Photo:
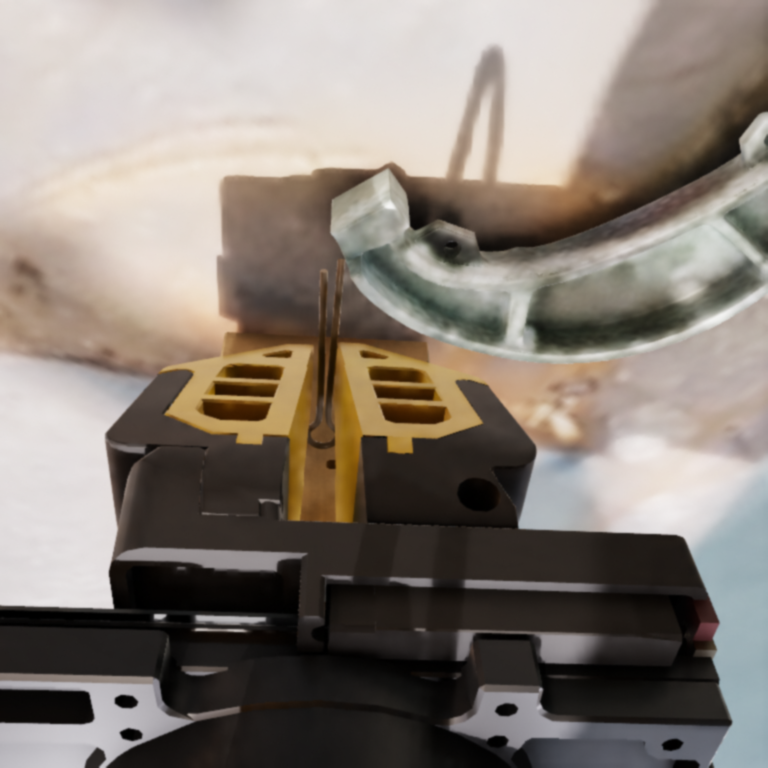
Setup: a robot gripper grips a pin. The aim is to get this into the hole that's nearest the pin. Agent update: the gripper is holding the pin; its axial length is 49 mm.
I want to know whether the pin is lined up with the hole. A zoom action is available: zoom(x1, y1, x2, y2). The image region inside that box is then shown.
zoom(250, 350, 400, 500)
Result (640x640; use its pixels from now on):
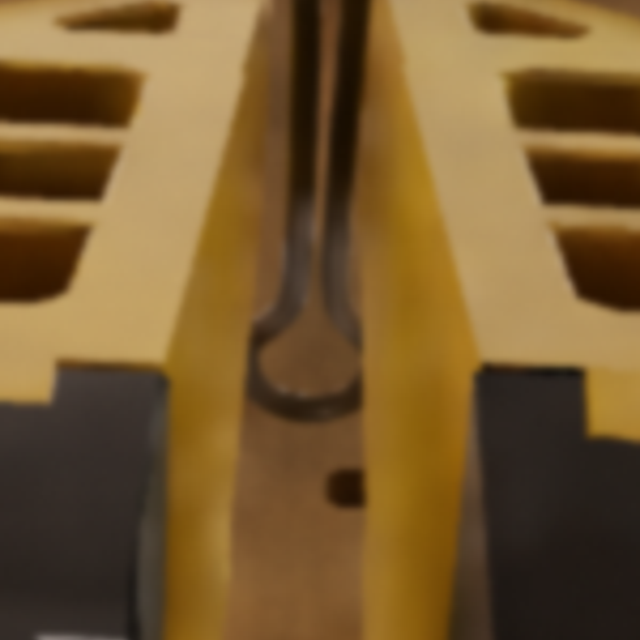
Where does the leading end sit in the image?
(307, 420)
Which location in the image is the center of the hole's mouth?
(413, 489)
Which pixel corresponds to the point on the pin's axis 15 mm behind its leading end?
(319, 199)
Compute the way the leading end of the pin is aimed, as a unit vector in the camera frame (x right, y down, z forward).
[-0.08, 0.79, 0.61]
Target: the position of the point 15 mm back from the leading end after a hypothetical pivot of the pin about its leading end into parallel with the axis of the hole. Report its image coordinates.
(318, 204)
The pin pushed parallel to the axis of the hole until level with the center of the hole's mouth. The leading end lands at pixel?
(304, 481)
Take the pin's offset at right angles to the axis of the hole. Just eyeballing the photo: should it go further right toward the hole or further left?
It should go further right.
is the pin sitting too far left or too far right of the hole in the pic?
too far left
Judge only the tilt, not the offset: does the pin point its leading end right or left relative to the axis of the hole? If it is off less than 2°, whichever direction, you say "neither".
neither
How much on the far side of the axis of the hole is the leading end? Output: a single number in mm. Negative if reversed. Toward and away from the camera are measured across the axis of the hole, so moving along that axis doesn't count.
0.1
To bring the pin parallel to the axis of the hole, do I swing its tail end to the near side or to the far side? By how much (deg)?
2° to the near side
